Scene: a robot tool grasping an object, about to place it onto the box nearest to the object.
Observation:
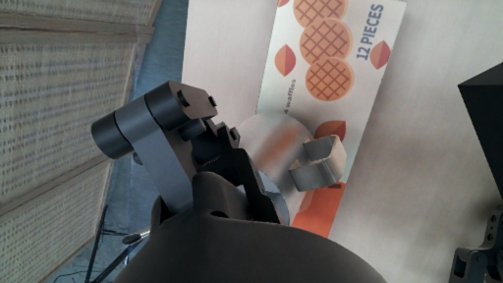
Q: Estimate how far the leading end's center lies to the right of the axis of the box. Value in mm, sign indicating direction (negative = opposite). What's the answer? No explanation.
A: -16.9

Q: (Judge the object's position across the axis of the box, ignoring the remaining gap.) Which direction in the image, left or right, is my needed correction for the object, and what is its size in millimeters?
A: Right, 16.9 mm

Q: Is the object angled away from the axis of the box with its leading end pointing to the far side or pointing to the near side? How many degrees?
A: 5.0° to the near side

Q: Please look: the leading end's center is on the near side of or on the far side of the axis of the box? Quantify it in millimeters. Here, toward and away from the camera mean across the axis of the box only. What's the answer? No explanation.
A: 15.5 mm to the far side

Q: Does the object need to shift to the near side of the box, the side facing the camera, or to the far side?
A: near

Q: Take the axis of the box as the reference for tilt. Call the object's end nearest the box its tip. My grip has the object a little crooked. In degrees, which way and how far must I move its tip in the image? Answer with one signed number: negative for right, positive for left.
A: 4.9°

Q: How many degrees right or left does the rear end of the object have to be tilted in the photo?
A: 4.9° right.
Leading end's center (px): [274, 155]
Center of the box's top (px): [302, 141]
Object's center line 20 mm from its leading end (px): [266, 165]
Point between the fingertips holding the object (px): [250, 188]
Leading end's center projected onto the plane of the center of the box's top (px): [276, 150]
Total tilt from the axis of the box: 6.9°
